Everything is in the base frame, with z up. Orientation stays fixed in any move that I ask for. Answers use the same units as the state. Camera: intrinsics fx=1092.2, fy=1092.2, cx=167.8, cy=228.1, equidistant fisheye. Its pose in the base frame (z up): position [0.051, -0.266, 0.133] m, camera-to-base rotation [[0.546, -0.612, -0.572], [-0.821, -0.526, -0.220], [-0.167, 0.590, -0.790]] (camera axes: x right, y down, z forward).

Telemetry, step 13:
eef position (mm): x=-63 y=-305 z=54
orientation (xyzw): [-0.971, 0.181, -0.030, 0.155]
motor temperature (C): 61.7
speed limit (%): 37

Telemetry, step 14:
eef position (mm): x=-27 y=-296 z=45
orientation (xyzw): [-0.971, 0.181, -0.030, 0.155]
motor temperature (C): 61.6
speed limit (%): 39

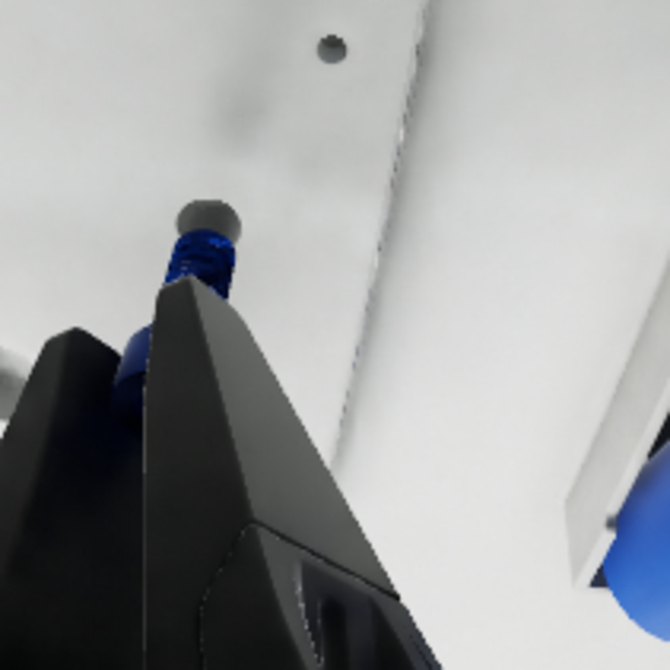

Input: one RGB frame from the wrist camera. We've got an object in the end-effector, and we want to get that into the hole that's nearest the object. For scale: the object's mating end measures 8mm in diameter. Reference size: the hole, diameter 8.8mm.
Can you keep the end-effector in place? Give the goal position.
x=-27 y=-296 z=45
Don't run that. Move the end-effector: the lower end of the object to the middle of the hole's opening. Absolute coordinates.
x=-31 y=-297 z=35
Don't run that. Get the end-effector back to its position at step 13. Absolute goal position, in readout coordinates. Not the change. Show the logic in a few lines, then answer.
Now at x=-27 y=-296 z=45
Move by x=-36 y=-9 z=9
x: -27 - 36 = -63
y: -296 - 9 = -305
z: 45 + 9 = 54
So: x=-63 y=-305 z=54
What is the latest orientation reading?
[-0.971, 0.181, -0.030, 0.155]
